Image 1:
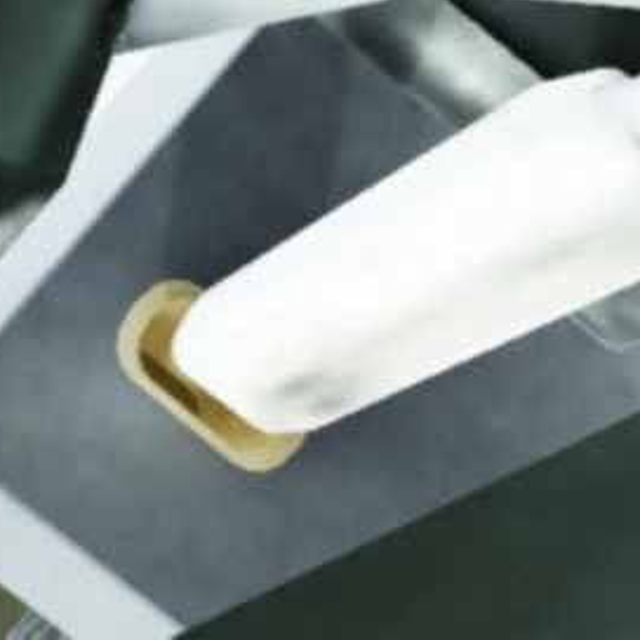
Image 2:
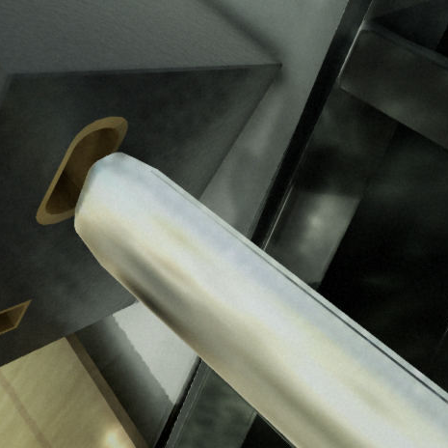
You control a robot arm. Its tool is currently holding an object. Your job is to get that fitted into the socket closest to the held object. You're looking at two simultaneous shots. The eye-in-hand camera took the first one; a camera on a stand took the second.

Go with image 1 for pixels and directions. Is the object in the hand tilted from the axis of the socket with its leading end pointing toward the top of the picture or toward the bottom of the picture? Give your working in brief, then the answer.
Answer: Leading end at (233, 375)
50 mm back along its center line: (422, 271)
If it were straight, that would be at (461, 343)
The difference has a component of 76.4 px toward the top of the picture
At about 10.3 px/mm, that's 76.4 / 10.3 = 7.4 mm
Its tail end leans asin(7.4 / 50) = 9° that way, so its leading end points toward the bottom of the picture
=> down

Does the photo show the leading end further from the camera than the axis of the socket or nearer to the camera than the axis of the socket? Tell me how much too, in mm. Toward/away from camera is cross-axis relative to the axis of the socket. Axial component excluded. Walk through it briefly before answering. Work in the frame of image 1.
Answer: Image 1: leading end at (233, 375), socket at (218, 376)
Image 2: leading end at (92, 186), socket at (82, 172)
Let g be the gap along the axis, d the offset away from image 1's camera, and s the offset downward in image 1
s ≈ 0.2 mm
In image 1 it looks 1.6 mm out along the axis: 0.42 g + 0.91 d = 1.6
In image 2 it looks 3.1 mm out along the axis: 0.87 g + 0.49 d - 0.02 s = 3.1
Solving: g = 3.5 mm, d = 0.2 mm
=> 0.2 mm further

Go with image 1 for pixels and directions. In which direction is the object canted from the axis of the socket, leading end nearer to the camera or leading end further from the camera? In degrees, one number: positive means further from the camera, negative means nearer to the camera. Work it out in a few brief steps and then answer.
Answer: Leading end at (233, 375)
50 mm back along its center line: (422, 271)
If it were straight, that would be at (461, 343)
The difference has a component of 28.3 px nearer to the camera
At about 9.17 px/mm, that's 28.3 / 9.17 = 3.1 mm
Its tail end leans asin(3.1 / 50) = 4° that way, so its leading end points further from the camera
=> +4
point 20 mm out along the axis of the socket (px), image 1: (300, 364)
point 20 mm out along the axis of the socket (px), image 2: (149, 253)
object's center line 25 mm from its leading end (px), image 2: (196, 273)
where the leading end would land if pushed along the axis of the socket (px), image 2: (81, 173)
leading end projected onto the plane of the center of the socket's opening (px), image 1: (219, 377)
